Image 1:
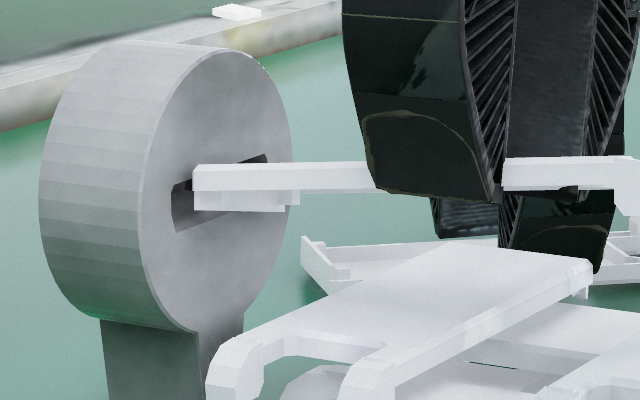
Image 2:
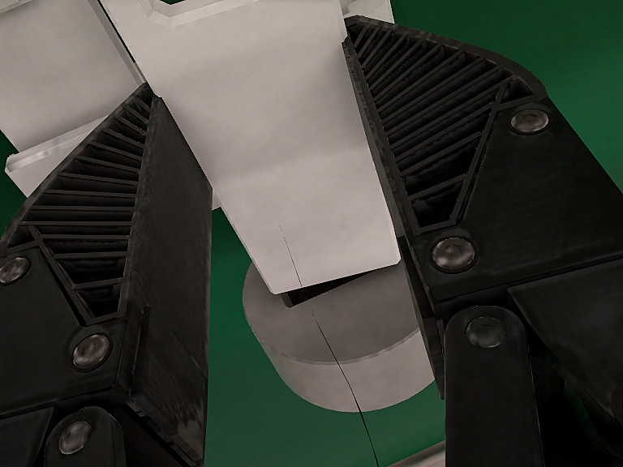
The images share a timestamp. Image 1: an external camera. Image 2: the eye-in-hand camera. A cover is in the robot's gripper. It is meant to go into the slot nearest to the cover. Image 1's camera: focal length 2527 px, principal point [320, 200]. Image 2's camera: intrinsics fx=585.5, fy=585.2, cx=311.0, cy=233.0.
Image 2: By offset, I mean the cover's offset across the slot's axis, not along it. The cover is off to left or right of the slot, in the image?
Left

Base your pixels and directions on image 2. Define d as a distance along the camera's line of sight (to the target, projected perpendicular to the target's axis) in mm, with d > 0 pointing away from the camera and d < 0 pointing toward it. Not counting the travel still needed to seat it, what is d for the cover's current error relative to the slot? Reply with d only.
-0.8

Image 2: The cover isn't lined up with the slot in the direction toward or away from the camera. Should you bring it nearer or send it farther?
Farther

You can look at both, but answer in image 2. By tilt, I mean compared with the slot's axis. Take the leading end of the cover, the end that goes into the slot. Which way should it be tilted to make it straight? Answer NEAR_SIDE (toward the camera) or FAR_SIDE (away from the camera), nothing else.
NEAR_SIDE

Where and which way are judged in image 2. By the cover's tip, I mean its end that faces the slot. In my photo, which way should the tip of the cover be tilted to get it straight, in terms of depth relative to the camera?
Toward the camera

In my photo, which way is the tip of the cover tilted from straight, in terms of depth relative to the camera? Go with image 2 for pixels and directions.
Away from the camera

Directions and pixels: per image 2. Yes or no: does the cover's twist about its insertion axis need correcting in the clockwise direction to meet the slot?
No

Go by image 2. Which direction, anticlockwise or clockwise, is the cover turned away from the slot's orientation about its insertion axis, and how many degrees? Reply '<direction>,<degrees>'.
clockwise,12
